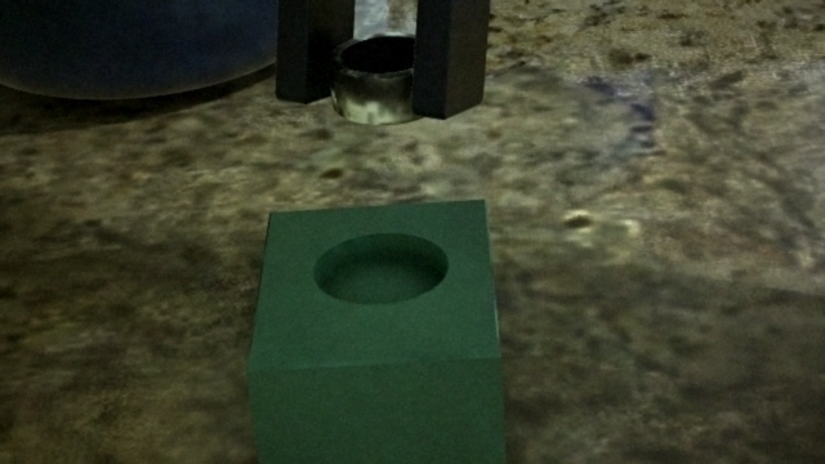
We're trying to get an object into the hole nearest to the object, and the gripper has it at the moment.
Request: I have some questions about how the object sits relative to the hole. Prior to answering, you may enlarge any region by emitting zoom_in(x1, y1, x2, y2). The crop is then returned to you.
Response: zoom_in(240, 0, 590, 350)
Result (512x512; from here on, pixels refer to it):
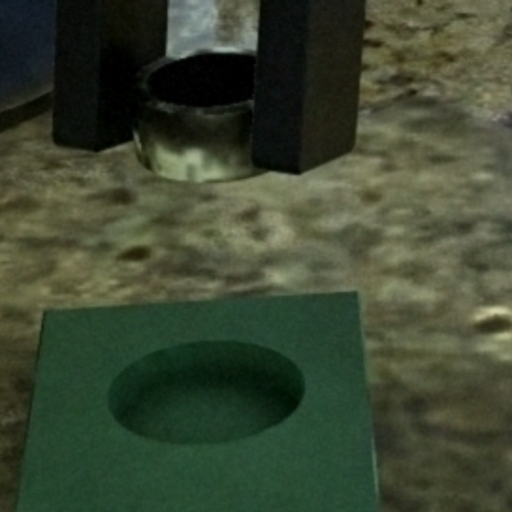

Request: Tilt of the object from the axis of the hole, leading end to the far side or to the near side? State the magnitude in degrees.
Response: near side, 0.7°

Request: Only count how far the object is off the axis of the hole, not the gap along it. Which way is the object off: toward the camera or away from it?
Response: Away from the camera, 6.9 mm.

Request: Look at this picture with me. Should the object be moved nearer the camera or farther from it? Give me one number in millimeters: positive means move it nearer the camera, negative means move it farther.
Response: +6.9 mm
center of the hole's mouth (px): (206,390)
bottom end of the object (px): (217,148)
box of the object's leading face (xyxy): [135, 114, 299, 184]
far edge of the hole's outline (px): (202,341)
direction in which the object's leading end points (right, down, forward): [0.06, 0.87, 0.49]
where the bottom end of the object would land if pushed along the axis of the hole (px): (235,364)
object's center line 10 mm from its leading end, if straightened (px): (212,85)
